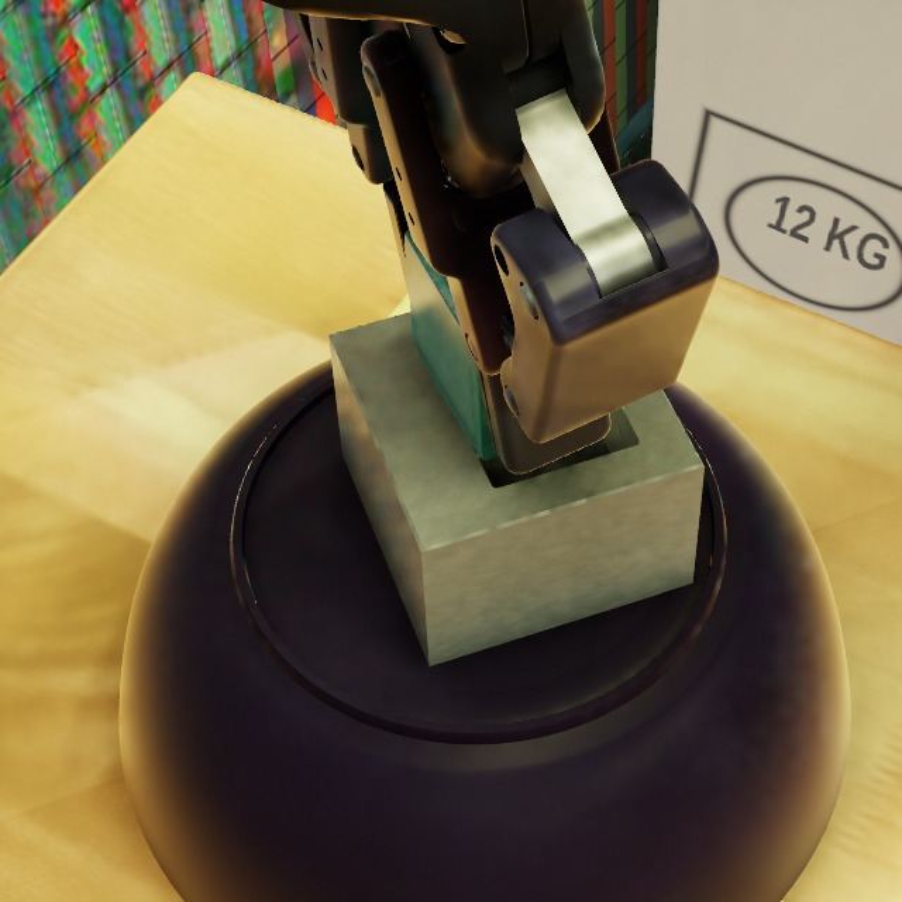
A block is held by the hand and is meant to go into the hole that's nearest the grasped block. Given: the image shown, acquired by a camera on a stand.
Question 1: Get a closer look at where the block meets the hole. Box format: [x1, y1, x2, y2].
[350, 160, 790, 600]
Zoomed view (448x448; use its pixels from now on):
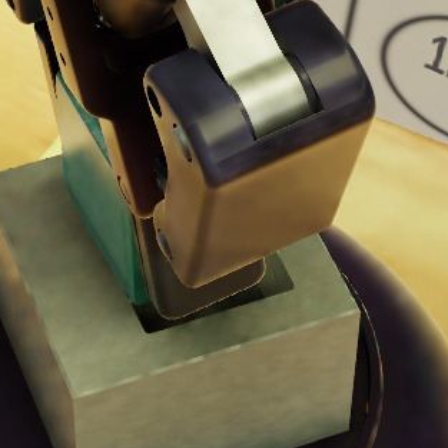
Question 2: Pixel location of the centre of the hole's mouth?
[184, 237]
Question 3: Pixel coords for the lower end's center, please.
[156, 224]
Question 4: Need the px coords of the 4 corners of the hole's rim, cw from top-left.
[77, 187], [221, 146], [296, 289], [145, 335]
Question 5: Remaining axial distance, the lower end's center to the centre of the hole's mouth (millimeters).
4.0 mm
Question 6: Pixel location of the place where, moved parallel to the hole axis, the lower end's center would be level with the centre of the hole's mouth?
[157, 237]
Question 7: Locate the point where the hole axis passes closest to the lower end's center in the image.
[184, 224]
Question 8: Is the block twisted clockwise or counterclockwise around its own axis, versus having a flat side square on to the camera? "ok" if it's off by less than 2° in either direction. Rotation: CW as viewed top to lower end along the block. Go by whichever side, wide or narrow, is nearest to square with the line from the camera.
Counterclockwise
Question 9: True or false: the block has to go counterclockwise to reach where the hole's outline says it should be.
False.
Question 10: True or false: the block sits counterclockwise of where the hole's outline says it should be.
True.
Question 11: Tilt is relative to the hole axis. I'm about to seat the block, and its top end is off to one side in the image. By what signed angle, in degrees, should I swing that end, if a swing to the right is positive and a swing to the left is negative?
3°
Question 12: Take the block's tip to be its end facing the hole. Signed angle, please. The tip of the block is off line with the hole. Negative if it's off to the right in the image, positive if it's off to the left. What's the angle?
-3°
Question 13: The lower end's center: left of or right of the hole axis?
Left
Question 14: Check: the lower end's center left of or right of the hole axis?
Left
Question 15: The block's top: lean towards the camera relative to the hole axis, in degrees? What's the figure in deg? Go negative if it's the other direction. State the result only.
1
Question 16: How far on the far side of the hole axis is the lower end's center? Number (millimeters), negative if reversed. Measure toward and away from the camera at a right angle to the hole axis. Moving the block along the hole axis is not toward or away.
0.0
